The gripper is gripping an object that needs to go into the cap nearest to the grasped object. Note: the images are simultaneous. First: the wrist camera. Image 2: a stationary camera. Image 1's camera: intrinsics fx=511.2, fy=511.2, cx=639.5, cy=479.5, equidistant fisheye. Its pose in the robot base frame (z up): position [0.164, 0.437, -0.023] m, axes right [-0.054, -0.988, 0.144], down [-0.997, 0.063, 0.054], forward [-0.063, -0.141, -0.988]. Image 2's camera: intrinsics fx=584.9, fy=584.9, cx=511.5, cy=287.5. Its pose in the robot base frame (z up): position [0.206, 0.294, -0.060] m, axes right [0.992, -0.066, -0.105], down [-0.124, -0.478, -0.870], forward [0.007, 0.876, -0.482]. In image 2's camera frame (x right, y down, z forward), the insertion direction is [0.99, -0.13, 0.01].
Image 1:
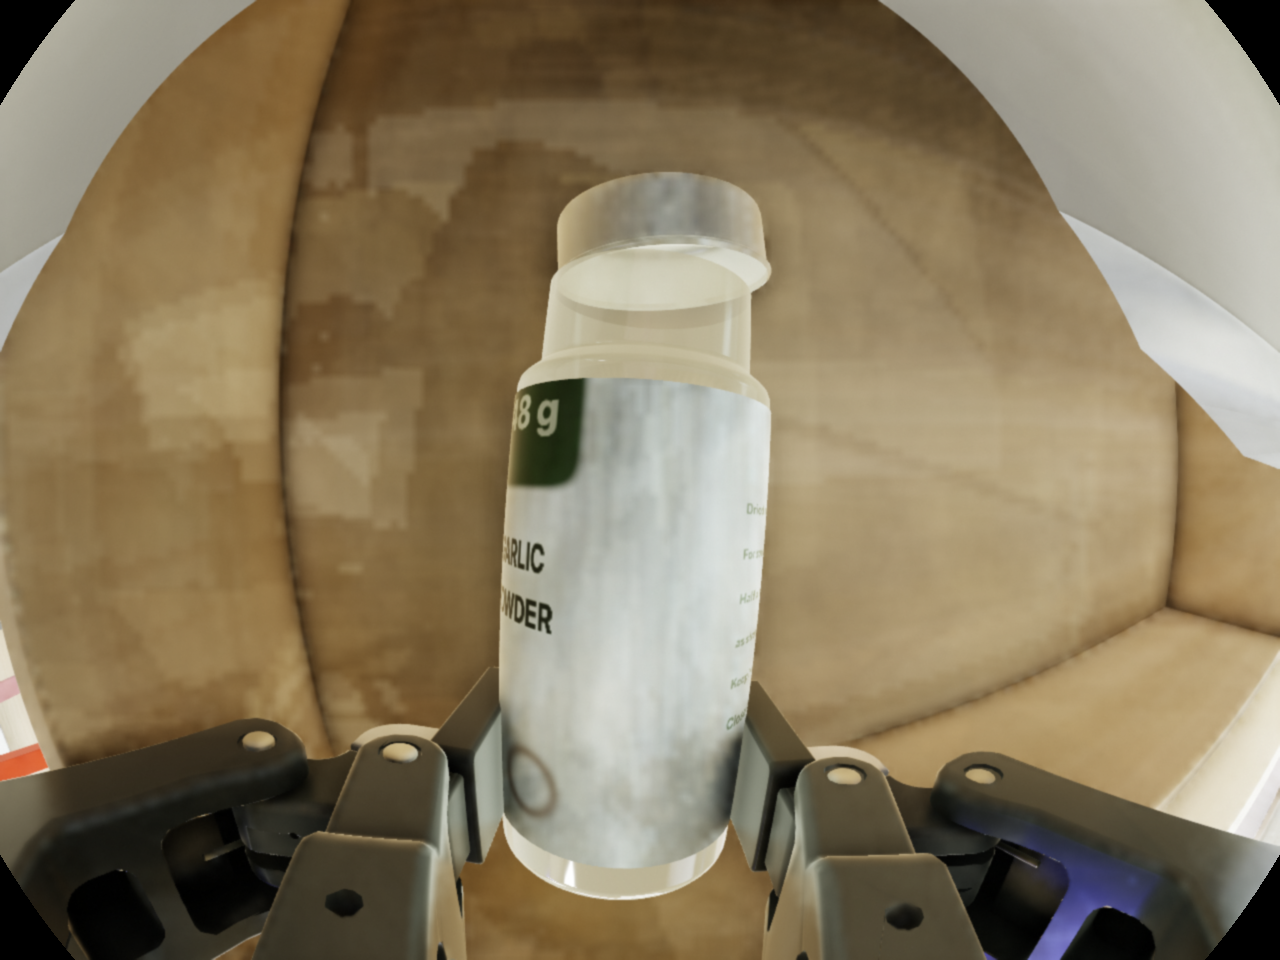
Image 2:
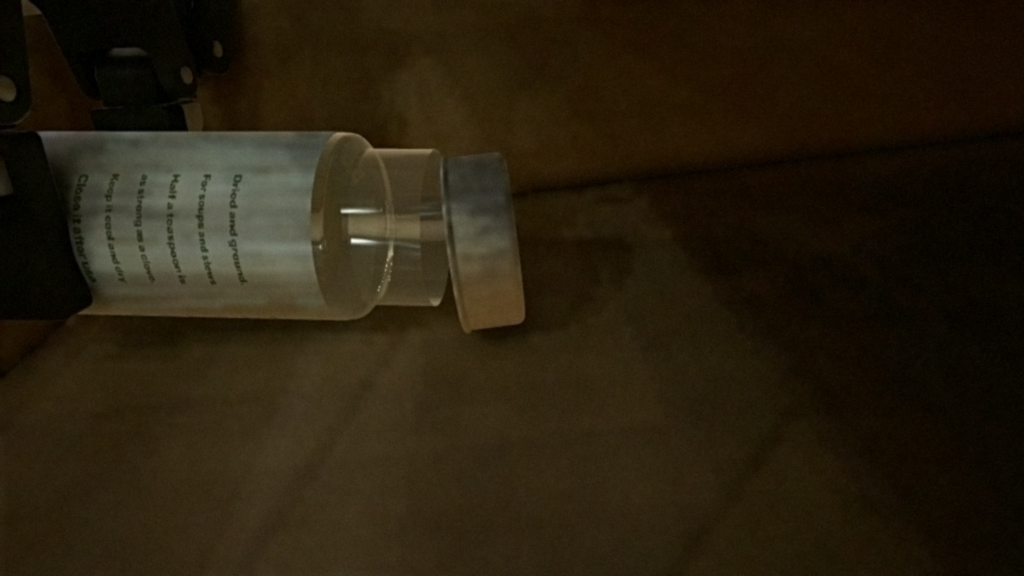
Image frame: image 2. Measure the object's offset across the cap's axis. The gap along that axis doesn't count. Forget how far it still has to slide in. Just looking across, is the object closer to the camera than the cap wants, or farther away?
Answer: farther away
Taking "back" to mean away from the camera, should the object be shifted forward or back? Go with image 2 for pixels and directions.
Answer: forward
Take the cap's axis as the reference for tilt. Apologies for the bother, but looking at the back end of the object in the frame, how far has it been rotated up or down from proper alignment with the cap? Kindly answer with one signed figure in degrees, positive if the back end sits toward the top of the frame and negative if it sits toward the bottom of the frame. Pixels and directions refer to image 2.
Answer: +7.8°
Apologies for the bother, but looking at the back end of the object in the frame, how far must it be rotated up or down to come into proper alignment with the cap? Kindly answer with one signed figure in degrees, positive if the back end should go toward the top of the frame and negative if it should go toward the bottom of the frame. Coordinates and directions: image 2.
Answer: -7.8°
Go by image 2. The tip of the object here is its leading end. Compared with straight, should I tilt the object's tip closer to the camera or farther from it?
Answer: Farther from the camera.
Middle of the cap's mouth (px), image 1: (663, 282)
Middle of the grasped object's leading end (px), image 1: (650, 295)
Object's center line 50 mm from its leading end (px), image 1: (631, 579)
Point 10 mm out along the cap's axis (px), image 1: (666, 332)
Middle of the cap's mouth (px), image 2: (455, 245)
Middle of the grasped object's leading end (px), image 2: (437, 228)
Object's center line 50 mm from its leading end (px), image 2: (229, 226)
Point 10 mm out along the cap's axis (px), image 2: (412, 251)
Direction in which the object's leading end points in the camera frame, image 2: [1.00, 0.02, -0.07]
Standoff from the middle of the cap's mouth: 3.8 mm
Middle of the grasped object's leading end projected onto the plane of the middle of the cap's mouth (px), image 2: (453, 226)
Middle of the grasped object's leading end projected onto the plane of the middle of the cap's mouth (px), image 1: (649, 276)
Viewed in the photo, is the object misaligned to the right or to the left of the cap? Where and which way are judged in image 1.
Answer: Left
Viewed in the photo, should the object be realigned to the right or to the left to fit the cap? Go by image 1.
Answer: Right
